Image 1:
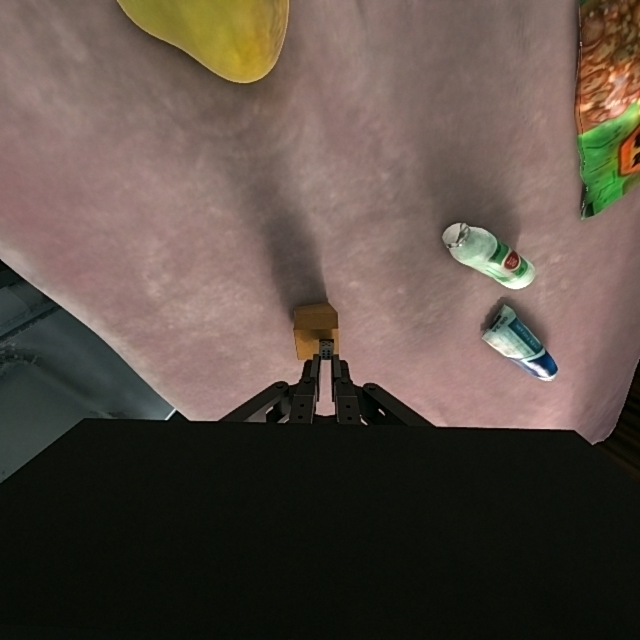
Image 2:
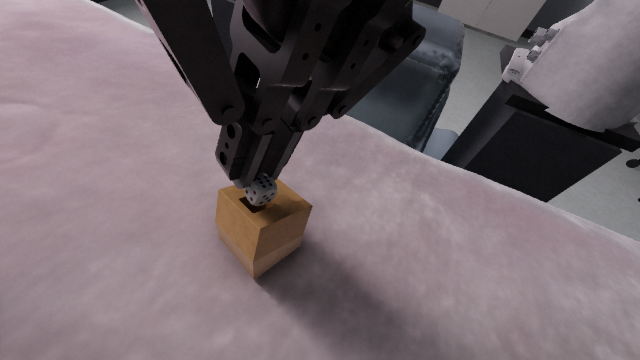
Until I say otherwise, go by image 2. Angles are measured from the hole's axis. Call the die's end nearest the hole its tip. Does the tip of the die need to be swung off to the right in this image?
Yes.

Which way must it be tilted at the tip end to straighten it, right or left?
right

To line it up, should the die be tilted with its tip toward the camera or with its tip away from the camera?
Tilt it 11° with its tip toward the camera.
